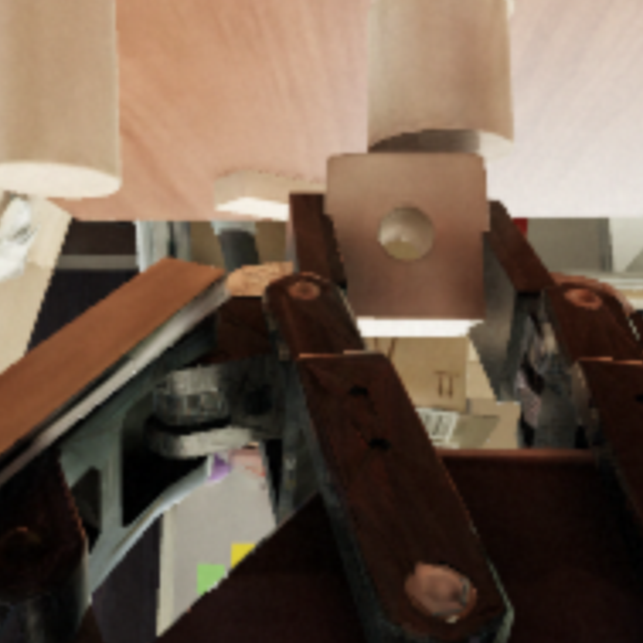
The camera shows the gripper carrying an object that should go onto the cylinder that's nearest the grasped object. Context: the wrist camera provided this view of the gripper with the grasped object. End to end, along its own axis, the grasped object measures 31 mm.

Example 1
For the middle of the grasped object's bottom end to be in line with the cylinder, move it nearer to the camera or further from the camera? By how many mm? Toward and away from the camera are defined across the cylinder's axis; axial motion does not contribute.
Hard to tell from this view: probably between 4.0 mm nearer and 7.0 mm further. I'd look again from closer, or from another side.
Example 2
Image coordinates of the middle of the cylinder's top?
(439, 152)
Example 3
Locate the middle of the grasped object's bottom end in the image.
(400, 173)
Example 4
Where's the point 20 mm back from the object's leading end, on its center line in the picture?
(402, 273)
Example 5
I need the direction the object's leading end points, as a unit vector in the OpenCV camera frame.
[0.03, -0.96, 0.28]
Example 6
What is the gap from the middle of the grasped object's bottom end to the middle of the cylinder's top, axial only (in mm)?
4.1 mm
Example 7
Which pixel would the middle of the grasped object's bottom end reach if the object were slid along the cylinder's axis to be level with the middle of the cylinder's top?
(399, 153)
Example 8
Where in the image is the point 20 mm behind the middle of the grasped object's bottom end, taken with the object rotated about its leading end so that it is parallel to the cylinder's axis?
(402, 274)
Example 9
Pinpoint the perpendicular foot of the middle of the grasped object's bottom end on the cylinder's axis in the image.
(440, 172)
